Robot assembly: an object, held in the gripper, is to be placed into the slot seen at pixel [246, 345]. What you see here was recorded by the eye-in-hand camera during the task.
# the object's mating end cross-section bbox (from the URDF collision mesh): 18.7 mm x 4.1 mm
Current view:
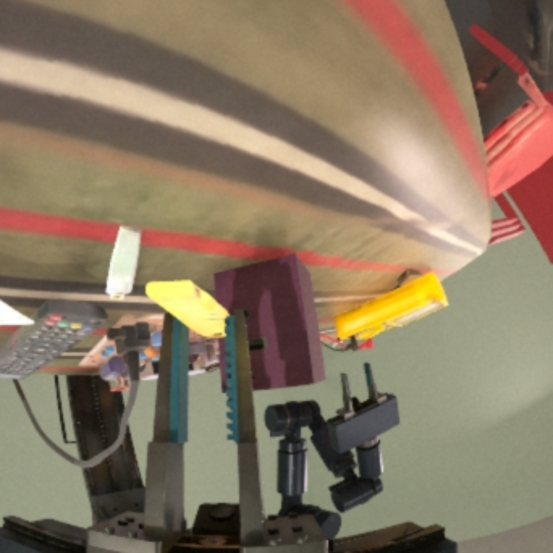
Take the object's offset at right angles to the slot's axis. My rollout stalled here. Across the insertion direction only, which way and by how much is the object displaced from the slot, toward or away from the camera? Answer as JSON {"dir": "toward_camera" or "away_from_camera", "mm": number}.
{"dir": "away_from_camera", "mm": 7.0}
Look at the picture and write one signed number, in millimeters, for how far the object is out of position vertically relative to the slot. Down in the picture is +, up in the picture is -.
-3.8 mm
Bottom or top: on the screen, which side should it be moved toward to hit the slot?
bottom
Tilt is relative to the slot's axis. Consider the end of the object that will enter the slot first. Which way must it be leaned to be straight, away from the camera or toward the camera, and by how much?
Toward the camera, 17°
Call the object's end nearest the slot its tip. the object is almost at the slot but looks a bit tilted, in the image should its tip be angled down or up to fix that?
its tip should be angled up.
